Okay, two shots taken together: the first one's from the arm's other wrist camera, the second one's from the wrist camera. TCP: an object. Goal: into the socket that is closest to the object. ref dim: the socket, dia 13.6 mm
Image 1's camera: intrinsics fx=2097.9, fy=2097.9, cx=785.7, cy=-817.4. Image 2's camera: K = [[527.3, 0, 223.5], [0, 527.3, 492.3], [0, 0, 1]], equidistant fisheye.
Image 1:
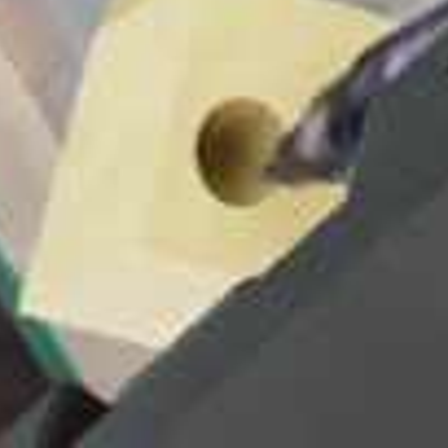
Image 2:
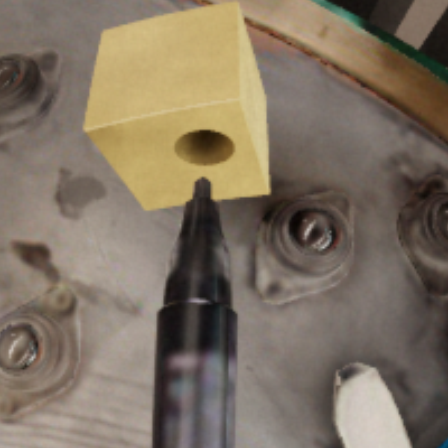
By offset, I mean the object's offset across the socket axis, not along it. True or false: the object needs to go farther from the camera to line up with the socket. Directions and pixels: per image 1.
True
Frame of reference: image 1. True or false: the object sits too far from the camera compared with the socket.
False
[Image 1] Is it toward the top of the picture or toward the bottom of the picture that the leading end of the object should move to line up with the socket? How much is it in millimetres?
up, 4 mm
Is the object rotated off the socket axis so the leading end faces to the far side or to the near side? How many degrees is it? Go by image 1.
near side, 3 degrees
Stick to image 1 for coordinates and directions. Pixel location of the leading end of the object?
[268, 177]
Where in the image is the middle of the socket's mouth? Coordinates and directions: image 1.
[242, 151]
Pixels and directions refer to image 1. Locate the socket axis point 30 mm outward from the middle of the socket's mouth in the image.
[354, 89]
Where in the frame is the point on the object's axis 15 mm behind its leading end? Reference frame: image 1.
[330, 141]
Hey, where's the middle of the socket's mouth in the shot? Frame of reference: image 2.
[204, 148]
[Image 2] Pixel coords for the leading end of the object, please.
[203, 178]
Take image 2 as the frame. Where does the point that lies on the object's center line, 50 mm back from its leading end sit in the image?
[193, 418]
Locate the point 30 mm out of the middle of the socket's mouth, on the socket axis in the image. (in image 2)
[201, 259]
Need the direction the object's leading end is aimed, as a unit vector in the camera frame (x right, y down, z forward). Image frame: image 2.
[0.02, -1.00, -0.02]
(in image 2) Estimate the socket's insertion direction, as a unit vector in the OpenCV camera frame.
[0.00, -1.00, 0.03]
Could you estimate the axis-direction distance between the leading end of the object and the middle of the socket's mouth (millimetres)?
14 mm
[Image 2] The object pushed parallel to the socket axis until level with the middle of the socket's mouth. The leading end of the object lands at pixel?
[204, 128]
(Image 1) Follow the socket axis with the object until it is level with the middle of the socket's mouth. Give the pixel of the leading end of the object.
[217, 204]
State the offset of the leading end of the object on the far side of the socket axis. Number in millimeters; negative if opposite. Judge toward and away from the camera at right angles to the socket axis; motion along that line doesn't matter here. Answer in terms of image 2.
-7
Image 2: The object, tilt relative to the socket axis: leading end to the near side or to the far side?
near side
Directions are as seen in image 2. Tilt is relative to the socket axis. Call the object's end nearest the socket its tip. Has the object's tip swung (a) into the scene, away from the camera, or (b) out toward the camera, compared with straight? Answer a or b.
b
